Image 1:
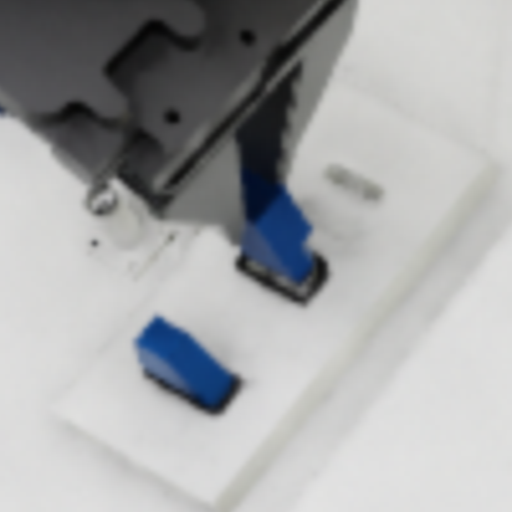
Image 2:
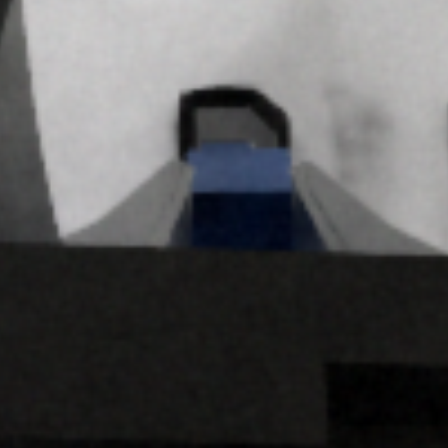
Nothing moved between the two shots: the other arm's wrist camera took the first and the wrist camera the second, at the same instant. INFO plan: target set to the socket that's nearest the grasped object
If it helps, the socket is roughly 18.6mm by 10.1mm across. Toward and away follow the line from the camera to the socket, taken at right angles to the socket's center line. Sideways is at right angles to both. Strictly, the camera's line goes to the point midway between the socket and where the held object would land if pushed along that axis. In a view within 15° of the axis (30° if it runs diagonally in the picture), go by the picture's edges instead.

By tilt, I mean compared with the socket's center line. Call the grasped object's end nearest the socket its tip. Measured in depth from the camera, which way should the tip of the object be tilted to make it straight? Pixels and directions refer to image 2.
Toward the camera
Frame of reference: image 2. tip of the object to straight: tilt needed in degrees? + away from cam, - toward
-5°
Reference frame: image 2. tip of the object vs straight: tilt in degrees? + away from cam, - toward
+5°
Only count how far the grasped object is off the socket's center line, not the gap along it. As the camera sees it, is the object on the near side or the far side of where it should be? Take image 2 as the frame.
the far side
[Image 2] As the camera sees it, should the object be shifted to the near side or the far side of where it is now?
the near side
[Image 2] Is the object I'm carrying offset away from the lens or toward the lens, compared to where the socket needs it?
It's offset away from the lens.
